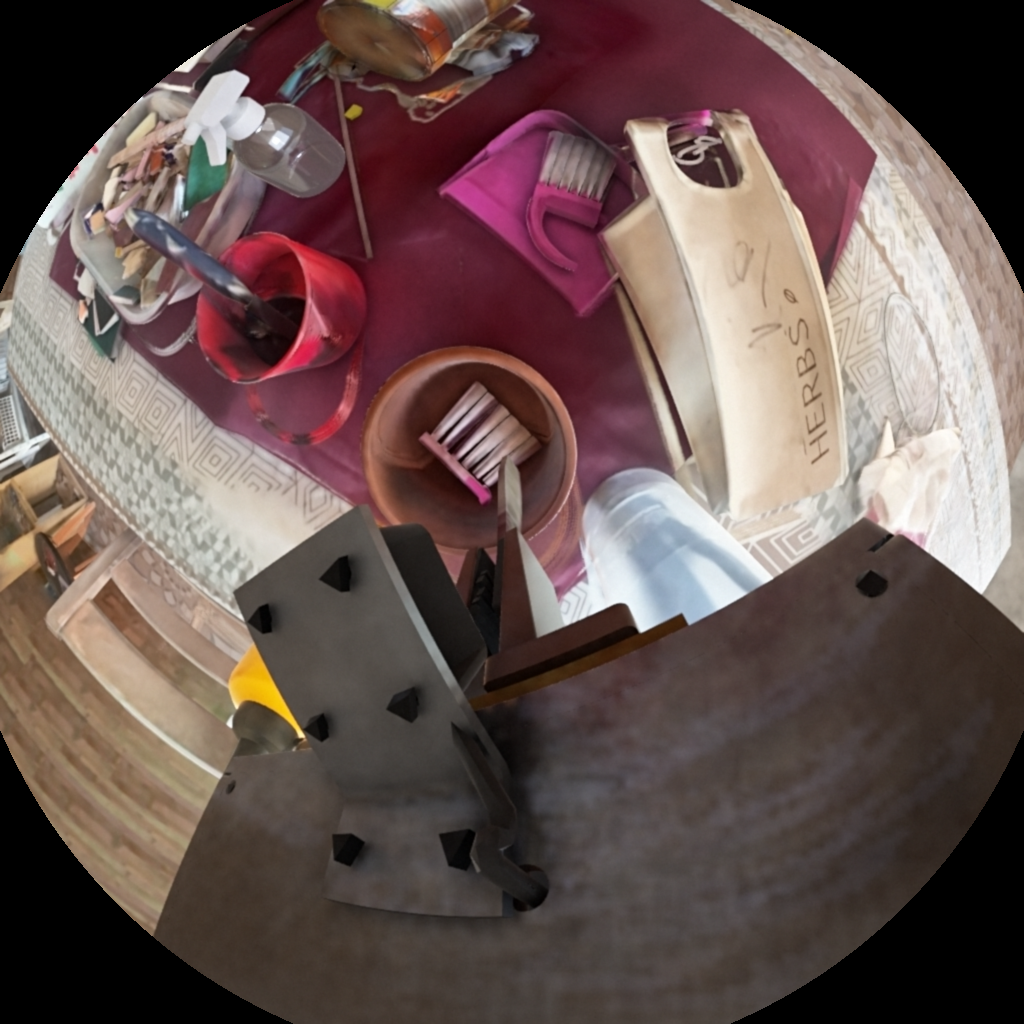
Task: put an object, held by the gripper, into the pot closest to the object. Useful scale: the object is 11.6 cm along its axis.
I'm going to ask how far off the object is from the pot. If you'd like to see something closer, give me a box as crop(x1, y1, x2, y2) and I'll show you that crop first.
crop(310, 170, 810, 670)
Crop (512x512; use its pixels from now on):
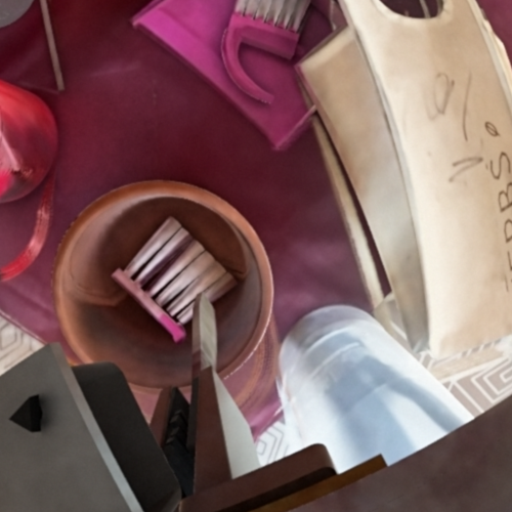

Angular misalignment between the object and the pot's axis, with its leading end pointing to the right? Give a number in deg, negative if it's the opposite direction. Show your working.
Leading end at (205, 301)
50 mm back along its center line: (205, 344)
If it were straight, that would be at (202, 338)
The difference has a component of 4.2 px to the right
At about 2.4 px/mm, that's 4.2 / 2.4 = 1.8 mm
Its back end leans asin(1.8 / 50) = 2° that way, so its leading end points to the left
Answer: -2

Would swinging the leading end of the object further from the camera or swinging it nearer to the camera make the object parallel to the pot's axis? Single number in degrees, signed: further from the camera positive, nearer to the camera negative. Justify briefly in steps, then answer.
If it were straight, the object would be seen about 17° from end-on
It's seen about 21° from end-on
Its back end leans 21 - 17 = 4° further from the camera, so its leading end points nearer to the camera
Answer: 4

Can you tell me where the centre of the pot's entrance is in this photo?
(157, 297)

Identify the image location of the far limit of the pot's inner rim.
(136, 384)

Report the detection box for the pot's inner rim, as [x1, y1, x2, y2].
[60, 193, 262, 388]

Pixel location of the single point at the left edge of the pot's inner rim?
(60, 272)

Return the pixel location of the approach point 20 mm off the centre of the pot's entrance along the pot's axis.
(152, 309)

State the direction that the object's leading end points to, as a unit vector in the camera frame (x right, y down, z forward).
[0.00, -0.47, 0.88]

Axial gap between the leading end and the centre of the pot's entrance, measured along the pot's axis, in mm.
5.6 mm

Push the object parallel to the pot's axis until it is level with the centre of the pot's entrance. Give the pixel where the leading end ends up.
(205, 298)

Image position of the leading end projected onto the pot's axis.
(156, 300)

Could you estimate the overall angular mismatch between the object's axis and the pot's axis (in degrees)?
3°

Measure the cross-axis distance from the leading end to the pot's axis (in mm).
26.5 mm
